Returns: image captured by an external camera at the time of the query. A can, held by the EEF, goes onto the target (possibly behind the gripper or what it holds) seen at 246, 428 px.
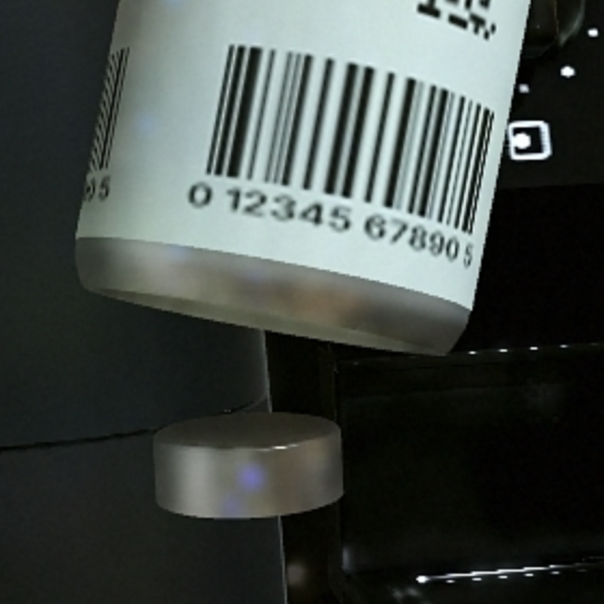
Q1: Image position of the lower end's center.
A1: (263, 322)
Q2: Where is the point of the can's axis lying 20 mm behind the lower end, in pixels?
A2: (290, 173)
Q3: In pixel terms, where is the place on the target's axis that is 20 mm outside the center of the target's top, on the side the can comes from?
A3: (238, 283)
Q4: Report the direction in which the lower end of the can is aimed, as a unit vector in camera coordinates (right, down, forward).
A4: [-0.18, 0.98, 0.02]
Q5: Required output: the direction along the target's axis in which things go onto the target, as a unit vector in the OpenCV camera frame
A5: [0.06, 0.98, 0.16]
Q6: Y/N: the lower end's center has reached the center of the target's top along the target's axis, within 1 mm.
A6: no
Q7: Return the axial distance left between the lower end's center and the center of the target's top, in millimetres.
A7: 15.2 mm
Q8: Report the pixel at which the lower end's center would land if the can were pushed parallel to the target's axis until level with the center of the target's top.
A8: (268, 434)
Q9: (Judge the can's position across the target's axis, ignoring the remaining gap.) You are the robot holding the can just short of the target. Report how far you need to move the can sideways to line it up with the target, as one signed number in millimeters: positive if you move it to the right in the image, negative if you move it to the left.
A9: -3.0 mm
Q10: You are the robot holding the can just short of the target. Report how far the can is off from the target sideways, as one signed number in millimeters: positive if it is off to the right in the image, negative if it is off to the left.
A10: +3.0 mm
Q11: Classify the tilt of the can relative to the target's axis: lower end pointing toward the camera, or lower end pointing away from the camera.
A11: toward
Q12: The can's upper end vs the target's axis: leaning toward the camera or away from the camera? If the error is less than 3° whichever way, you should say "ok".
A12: away
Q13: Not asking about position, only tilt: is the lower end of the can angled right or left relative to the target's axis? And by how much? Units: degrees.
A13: left, 13.4°
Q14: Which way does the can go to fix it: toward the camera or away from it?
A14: Away from the camera, 5.3 mm.
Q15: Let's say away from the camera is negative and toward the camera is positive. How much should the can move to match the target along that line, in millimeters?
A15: -5.3 mm
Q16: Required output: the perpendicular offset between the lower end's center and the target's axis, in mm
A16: 6.1 mm
